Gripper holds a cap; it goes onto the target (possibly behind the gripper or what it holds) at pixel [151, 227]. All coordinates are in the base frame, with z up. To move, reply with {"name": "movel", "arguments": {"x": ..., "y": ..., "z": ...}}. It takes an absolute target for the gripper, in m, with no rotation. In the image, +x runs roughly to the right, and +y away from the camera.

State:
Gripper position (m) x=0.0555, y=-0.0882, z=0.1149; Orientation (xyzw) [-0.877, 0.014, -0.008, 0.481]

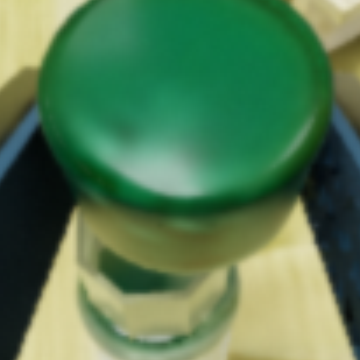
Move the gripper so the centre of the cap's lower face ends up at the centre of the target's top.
{"name": "movel", "arguments": {"x": 0.0492, "y": -0.0886, "z": 0.0950}}
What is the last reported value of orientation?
[-0.877, 0.014, -0.008, 0.481]
